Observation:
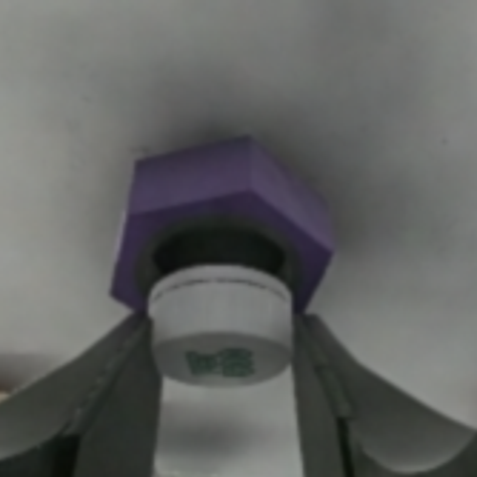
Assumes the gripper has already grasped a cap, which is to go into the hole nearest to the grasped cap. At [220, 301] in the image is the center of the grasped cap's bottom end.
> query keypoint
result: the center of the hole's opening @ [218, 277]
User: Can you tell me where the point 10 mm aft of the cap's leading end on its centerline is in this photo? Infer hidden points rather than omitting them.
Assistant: [220, 343]

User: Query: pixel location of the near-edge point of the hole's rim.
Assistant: [218, 223]

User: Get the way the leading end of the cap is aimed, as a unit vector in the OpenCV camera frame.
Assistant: [-0.03, -0.79, 0.62]

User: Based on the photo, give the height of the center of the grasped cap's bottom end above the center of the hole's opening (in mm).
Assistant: 4.1

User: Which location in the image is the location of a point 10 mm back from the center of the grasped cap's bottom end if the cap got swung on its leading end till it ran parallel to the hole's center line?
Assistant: [220, 337]

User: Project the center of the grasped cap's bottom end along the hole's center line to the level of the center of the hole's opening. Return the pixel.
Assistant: [220, 287]

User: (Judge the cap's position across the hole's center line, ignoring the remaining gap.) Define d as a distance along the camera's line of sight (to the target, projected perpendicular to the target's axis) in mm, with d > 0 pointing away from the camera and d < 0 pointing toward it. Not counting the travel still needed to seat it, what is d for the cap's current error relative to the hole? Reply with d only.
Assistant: 3.3

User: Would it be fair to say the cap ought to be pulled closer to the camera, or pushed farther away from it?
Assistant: pulled

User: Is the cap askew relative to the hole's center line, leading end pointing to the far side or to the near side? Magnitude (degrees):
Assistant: 13 deg to the near side

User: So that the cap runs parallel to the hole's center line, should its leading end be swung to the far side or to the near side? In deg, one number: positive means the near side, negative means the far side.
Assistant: -13

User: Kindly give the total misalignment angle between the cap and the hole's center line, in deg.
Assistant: 13
